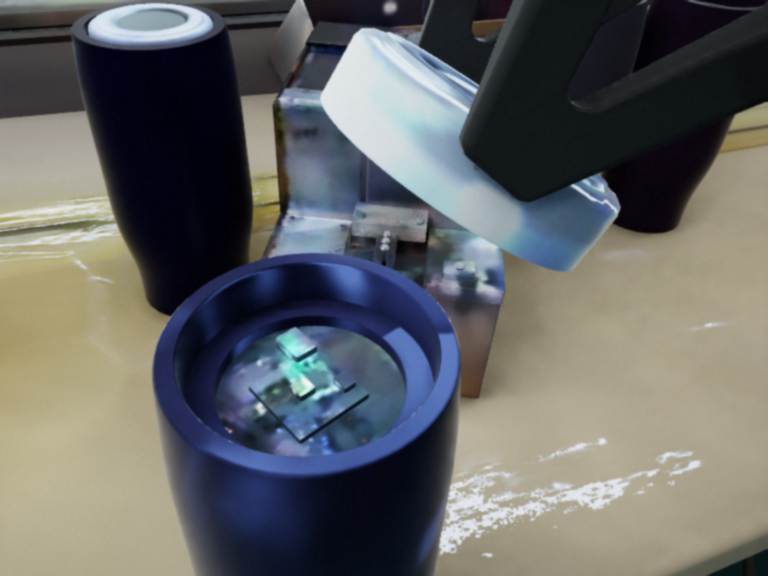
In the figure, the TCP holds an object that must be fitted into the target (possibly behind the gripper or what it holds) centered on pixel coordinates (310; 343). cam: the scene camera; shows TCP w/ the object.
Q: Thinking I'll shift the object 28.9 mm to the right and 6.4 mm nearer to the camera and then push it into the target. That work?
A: Not yet. That move goes the wrong way. Swing the object's rear end 29° to the left and 14° nearer to the camera, pivoting on its lower end. Move the object 28.9 mm to the left and 6.4 mm nearer to the camera. Then push it straight in.
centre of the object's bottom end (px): (451, 176)
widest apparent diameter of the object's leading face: 306 px
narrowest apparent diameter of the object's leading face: 59 px
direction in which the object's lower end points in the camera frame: [-0.53, 0.76, 0.38]
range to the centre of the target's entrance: 14.8 cm
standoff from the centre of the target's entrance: 43.3 mm
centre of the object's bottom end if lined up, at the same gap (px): (303, 185)
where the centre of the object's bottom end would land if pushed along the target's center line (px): (430, 330)
